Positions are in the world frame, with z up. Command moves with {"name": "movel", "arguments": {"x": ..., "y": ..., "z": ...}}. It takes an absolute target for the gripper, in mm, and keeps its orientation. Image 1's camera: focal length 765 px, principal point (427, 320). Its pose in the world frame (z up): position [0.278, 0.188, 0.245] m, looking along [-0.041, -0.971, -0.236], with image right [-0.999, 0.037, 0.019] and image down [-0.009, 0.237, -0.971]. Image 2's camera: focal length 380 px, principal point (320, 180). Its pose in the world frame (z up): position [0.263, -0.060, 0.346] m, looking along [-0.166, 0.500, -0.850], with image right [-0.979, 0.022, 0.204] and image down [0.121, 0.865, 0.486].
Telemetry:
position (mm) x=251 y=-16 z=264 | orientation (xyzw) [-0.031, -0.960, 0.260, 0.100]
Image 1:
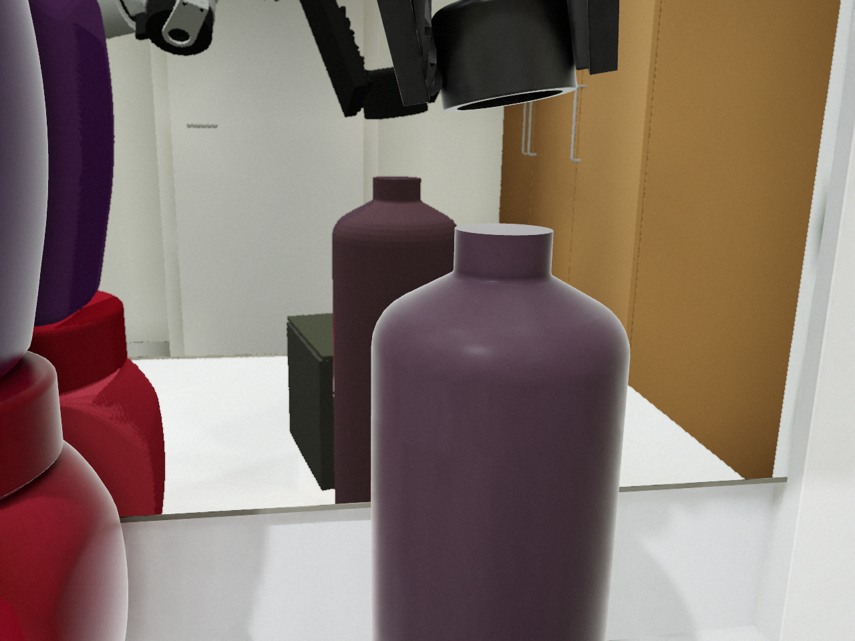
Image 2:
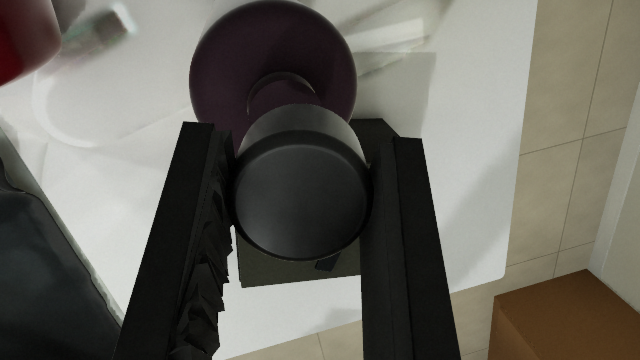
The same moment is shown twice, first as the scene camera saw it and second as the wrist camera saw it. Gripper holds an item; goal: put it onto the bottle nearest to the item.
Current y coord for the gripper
-16 mm
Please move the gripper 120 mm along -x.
{"name": "movel", "arguments": {"x": 131, "y": -16, "z": 264}}
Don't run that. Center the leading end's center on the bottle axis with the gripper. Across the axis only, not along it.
{"name": "movel", "arguments": {"x": 251, "y": -18, "z": 264}}
